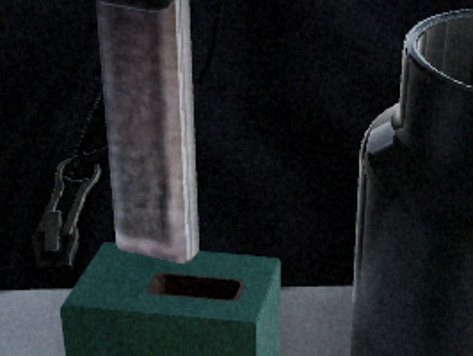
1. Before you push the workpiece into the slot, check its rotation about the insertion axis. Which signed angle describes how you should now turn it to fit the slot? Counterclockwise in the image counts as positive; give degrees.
+11.0°
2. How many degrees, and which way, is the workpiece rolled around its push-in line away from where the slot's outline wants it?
11.0° clockwise.
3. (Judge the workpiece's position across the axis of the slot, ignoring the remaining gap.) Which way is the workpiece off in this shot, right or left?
It's off to the left.
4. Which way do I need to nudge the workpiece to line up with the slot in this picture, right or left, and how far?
Right, 4.8 mm
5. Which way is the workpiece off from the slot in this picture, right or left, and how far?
Left, 4.8 mm
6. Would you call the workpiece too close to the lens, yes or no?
Yes
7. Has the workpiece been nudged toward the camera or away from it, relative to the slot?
Toward it
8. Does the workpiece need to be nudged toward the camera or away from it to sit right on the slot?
Away from it
